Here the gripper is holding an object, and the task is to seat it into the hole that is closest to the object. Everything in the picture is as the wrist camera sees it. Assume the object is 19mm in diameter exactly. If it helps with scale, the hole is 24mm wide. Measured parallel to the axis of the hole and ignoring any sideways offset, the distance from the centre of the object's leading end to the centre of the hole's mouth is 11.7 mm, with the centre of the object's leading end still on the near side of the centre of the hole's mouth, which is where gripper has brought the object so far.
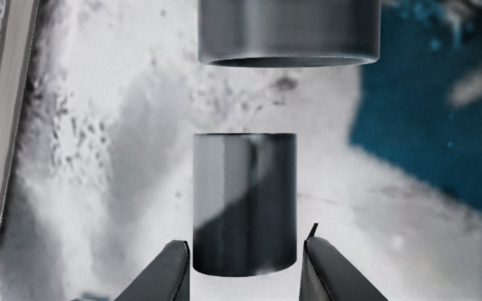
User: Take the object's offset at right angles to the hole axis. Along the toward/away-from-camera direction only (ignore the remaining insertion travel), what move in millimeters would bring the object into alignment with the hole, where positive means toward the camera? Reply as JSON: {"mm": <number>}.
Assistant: {"mm": 12.1}
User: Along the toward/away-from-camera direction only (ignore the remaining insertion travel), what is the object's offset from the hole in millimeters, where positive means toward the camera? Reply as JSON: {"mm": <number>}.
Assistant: {"mm": -12.1}
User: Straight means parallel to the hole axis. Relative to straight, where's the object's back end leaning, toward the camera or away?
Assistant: It's leaning toward the camera.
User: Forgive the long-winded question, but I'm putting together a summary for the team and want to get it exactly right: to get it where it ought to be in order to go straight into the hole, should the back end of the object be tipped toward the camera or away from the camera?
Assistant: Away
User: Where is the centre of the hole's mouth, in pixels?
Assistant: (287, 62)
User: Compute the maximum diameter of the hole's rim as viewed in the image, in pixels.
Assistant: 158
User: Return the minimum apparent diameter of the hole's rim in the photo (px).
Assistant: 10
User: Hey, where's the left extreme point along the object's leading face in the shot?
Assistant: (193, 131)
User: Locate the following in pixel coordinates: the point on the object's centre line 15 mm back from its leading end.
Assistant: (244, 213)
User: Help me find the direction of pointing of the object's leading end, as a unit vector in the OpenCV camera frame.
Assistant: [0.00, -1.00, -0.01]
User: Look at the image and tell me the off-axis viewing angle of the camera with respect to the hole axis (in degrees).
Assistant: 86.4
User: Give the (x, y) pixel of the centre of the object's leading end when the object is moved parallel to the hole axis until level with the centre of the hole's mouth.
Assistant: (244, 67)
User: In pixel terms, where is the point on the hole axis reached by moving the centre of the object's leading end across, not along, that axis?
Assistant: (286, 137)
